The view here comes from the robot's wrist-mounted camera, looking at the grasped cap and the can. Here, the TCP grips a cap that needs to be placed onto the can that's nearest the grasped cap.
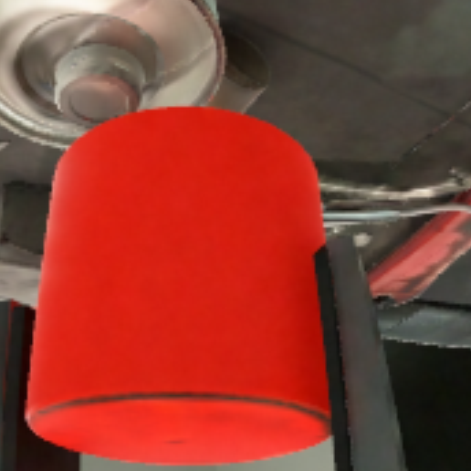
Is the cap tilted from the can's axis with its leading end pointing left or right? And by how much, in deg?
right, 3.2 degrees

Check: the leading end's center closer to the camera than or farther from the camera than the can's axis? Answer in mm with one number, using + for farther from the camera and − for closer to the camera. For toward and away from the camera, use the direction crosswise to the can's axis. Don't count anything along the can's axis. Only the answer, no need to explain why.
-4.8

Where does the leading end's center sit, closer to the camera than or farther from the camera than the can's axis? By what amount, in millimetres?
closer, 4.8 mm

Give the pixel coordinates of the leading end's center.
(185, 197)

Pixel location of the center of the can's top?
(98, 102)

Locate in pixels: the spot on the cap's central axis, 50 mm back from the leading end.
(183, 431)

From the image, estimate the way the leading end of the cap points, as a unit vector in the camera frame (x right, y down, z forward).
[0.02, -0.82, 0.57]

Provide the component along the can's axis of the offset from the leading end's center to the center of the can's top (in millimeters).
32.1 mm

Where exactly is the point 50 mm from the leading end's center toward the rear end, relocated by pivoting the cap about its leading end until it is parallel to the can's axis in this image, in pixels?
(199, 431)

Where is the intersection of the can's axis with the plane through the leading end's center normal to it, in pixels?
(93, 210)

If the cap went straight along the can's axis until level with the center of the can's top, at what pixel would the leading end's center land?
(178, 88)
